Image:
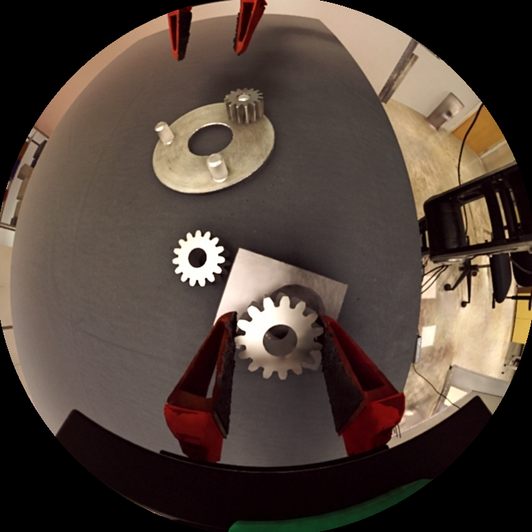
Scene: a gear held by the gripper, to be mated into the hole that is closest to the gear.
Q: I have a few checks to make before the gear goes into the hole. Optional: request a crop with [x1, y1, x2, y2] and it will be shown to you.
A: [190, 230, 370, 410]
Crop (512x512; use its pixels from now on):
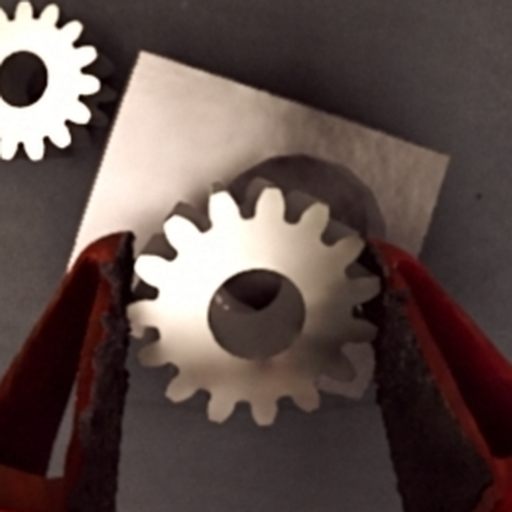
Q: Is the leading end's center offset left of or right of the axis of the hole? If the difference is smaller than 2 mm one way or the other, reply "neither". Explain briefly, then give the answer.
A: Leading end at (245, 278), hole at (297, 246)
Gap along the axis ≈ 12.8 mm
Pushed straight in, it lands at (241, 265)
Its miss has a component of 55.5 px left
Scale that way ≈ 4.31 px/mm
Offset = 55.5 / 4.31 = 12.9 mm
=> left
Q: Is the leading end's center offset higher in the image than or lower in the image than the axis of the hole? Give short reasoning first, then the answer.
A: Leading end at (245, 278), hole at (297, 246)
Gap along the axis ≈ 12.8 mm
Pushed straight in, it lands at (241, 265)
Its miss has a component of 17.3 px down in the image
Scale that way ≈ 4.2 px/mm
Offset = 17.3 / 4.2 = 4.1 mm
=> lower
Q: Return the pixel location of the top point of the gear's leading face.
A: (246, 177)
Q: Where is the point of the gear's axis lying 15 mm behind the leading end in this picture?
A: (251, 298)
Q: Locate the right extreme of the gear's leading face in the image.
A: (345, 275)
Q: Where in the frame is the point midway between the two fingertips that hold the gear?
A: (246, 266)
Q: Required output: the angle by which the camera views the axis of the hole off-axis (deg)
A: 14°
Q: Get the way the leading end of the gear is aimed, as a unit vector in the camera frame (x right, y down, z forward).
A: [-0.01, 0.09, 1.00]
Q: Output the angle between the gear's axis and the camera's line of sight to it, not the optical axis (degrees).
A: 14°
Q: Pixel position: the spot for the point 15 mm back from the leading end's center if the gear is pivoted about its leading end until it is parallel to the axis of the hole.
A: (251, 298)
